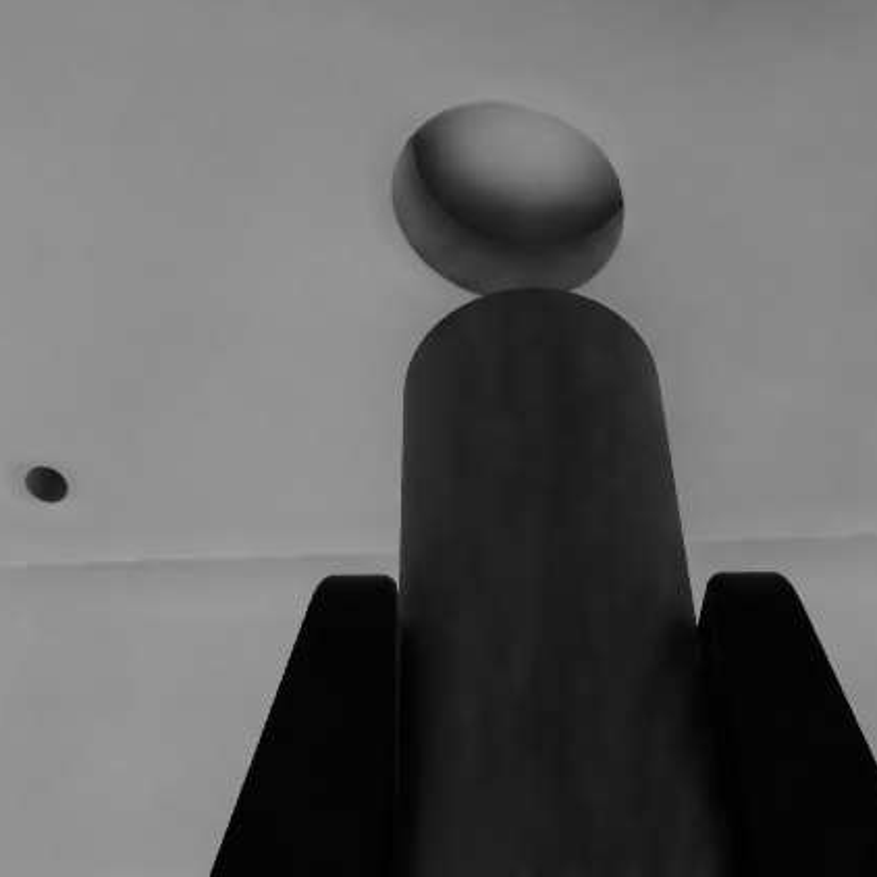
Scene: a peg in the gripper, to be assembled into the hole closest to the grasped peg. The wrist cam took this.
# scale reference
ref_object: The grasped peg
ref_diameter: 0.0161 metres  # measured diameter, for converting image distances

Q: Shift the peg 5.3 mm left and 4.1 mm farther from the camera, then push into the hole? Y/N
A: No. Swing the peg's back end 11° left and 6° farther from the camera, pivoting on its leading end. Then make that move, and guide it straight in.
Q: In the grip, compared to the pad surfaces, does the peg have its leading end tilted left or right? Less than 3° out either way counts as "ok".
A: ok
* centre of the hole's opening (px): [506, 203]
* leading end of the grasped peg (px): [531, 392]
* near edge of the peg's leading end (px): [562, 286]
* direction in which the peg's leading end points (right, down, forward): [0.02, -0.44, 0.90]
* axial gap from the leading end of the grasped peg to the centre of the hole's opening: 25.8 mm
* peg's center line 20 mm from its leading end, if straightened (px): [471, 607]
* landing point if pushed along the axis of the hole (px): [590, 179]
